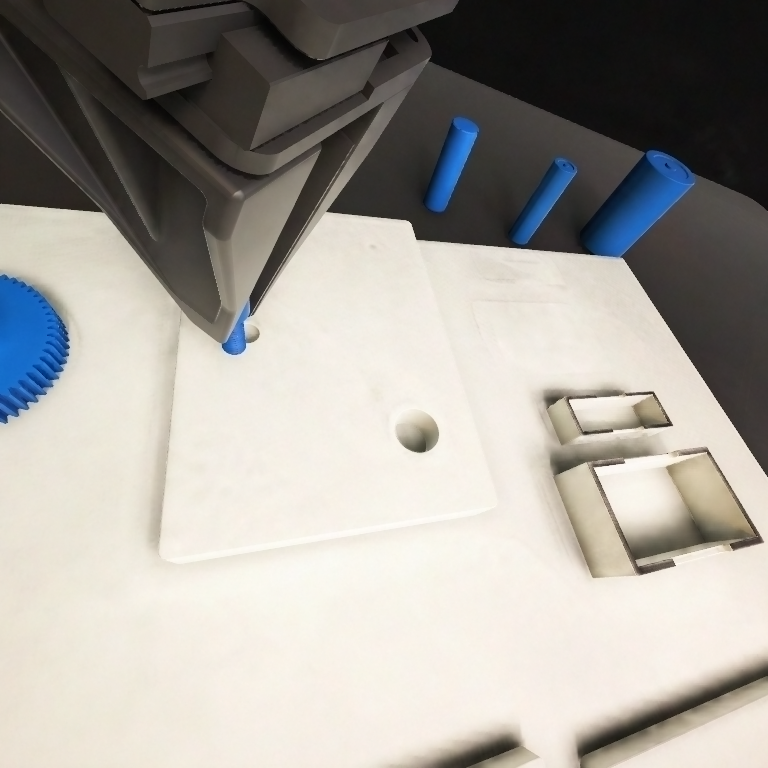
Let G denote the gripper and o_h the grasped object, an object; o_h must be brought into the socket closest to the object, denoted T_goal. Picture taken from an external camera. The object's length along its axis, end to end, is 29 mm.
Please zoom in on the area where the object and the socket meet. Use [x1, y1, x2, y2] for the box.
[190, 290, 290, 390]
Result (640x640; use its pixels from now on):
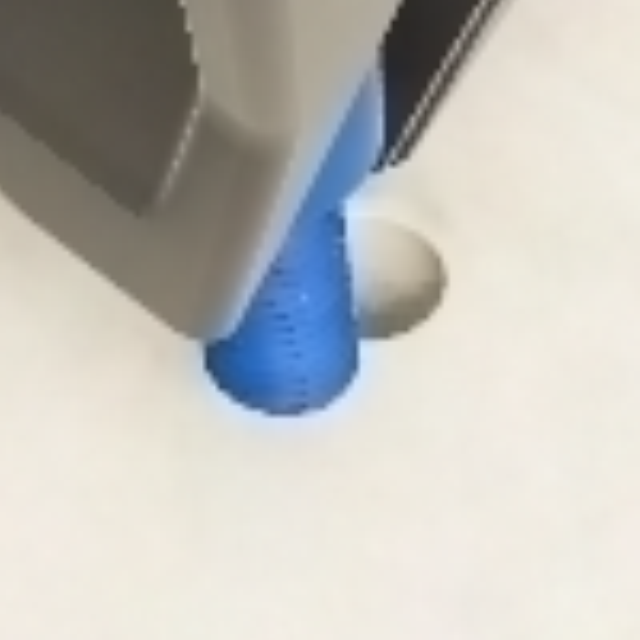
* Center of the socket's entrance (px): [364, 276]
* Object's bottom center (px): [283, 360]
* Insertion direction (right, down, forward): [-0.24, 0.49, 0.84]
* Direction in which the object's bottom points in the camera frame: [-0.26, 0.47, 0.84]
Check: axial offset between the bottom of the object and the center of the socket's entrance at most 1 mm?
Yes
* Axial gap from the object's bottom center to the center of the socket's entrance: 0 mm
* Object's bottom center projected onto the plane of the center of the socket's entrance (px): [283, 362]
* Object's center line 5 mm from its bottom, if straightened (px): [273, 308]
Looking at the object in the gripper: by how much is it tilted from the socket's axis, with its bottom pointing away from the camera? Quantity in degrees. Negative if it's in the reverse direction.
+1.3
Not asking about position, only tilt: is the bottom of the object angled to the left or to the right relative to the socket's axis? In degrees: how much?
Left, 0.7°
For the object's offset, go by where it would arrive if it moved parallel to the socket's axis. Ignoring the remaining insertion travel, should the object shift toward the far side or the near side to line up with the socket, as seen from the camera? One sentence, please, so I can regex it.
It should shift toward the far side.
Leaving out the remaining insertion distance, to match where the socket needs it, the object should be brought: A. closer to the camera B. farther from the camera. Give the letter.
B
